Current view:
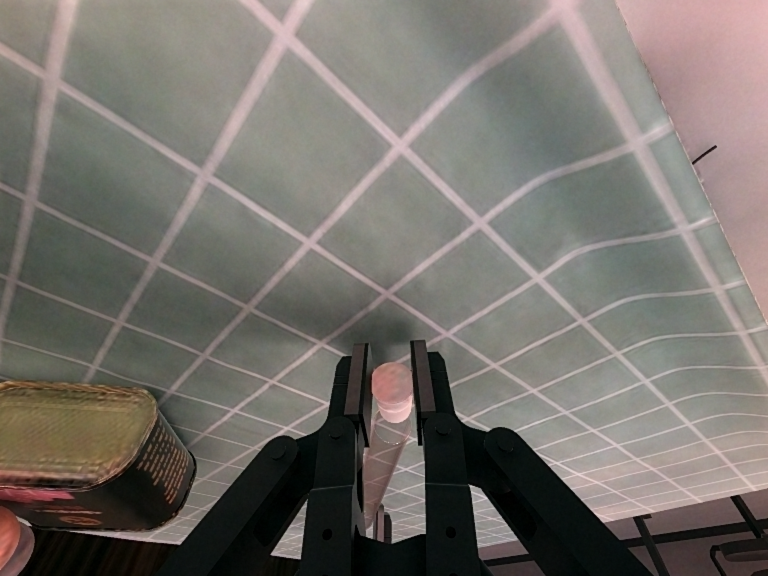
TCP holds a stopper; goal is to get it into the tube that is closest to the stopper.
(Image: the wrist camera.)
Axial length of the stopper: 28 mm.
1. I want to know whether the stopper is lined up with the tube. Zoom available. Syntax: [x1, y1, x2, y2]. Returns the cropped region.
[320, 350, 450, 480]
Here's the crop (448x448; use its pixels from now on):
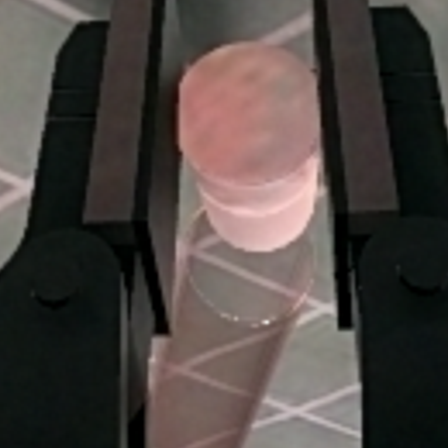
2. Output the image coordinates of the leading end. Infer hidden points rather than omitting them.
(259, 198)
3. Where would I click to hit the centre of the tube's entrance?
(248, 253)
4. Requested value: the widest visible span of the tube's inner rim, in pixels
129 px
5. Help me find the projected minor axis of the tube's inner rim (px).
119 px
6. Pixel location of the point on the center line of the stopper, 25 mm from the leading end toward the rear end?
(249, 119)
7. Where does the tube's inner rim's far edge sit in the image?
(266, 197)
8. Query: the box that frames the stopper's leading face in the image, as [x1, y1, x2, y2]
[205, 146, 314, 254]
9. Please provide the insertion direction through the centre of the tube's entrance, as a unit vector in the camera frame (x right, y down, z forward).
[-0.13, 0.72, 0.68]
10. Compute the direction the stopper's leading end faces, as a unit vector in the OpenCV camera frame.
[0.08, 0.68, 0.73]
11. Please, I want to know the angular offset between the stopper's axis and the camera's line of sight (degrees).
23 degrees
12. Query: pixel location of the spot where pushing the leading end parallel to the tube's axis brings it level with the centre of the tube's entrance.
(256, 207)
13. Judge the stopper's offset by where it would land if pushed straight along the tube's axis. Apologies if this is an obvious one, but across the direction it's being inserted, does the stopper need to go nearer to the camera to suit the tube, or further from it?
nearer
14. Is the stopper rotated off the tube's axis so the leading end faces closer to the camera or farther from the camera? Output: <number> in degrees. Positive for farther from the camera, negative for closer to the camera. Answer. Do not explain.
+7
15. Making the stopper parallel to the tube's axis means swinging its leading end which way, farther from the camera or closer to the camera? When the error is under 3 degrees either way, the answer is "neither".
closer
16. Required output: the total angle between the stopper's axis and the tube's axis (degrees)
12 degrees
